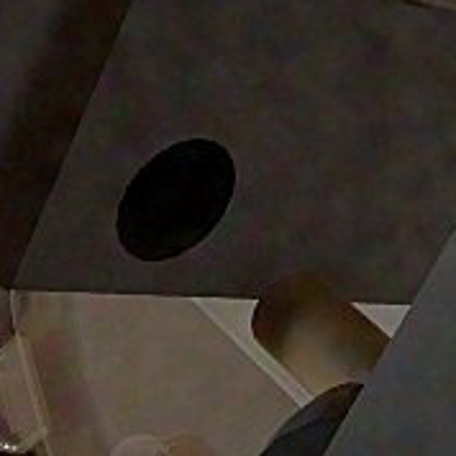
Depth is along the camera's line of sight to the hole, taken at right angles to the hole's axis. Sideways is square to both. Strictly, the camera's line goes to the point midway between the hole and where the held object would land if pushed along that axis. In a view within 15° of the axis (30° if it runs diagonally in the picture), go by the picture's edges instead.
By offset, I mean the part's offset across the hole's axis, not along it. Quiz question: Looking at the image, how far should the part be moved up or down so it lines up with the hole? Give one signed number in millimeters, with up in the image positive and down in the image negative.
+1 mm

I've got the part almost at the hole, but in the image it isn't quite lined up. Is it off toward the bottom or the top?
bottom

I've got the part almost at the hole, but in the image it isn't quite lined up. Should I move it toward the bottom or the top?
top

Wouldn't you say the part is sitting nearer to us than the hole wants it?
No

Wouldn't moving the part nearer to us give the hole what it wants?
Yes

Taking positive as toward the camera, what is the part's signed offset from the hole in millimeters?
-10 mm
